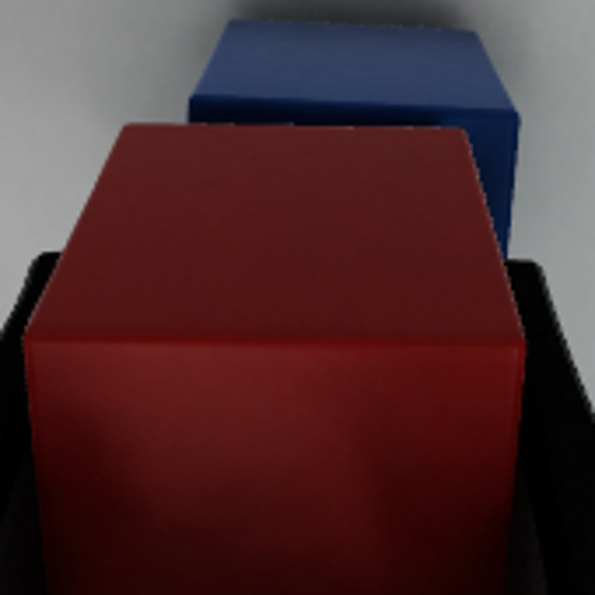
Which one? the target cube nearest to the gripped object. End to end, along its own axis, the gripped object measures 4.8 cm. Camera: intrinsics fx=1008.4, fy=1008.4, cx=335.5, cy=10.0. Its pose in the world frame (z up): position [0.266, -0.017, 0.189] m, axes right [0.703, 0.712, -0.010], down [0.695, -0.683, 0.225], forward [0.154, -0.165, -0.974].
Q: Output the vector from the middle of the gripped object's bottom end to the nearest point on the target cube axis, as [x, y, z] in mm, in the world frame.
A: [5.9, 5.1, 0.0]

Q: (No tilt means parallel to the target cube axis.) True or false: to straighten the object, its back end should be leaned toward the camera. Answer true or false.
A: true

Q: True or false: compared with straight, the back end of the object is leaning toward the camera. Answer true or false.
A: false

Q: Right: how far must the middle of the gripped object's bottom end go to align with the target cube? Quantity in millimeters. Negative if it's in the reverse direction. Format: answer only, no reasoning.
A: 8

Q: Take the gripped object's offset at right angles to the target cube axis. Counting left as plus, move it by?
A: -8 mm

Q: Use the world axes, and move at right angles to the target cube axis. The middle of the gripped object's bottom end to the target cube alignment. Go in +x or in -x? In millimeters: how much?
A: +x, 6 mm

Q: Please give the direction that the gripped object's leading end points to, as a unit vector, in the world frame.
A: [-0.07, 0.06, -1.00]
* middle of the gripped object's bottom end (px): [293, 266]
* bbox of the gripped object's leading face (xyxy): [121, 119, 466, 398]
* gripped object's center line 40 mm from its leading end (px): [279, 469]
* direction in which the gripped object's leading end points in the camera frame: [0.00, -0.31, 0.95]
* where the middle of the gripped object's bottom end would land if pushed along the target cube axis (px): [294, 254]
